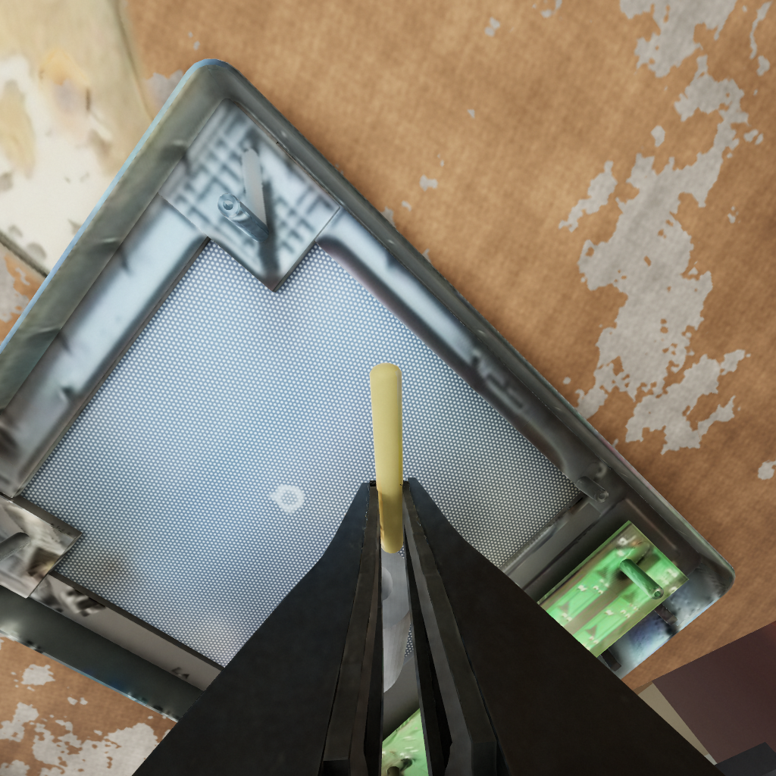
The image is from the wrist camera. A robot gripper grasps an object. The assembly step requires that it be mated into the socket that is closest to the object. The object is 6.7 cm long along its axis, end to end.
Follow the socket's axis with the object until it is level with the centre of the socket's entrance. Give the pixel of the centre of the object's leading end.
[388, 574]
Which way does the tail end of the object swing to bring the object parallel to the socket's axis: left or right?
Right
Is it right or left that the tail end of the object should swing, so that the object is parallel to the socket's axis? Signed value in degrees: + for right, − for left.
5
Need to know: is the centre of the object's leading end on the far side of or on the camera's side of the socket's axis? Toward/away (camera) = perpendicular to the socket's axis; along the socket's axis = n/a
Far side
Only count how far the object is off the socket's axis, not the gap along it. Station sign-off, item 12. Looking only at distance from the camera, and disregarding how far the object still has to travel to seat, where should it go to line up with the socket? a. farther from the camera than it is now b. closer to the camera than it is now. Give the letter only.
b
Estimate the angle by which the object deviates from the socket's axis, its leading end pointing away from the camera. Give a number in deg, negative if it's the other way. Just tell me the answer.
1
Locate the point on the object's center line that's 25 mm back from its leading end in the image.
[389, 493]
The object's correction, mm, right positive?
-4.7 mm
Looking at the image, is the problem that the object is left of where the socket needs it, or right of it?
It's right of it.
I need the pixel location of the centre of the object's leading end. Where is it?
[391, 546]
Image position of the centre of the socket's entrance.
[375, 582]
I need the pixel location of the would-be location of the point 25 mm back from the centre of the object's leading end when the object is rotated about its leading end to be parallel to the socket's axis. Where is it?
[397, 492]
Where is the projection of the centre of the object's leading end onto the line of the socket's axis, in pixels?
[377, 554]
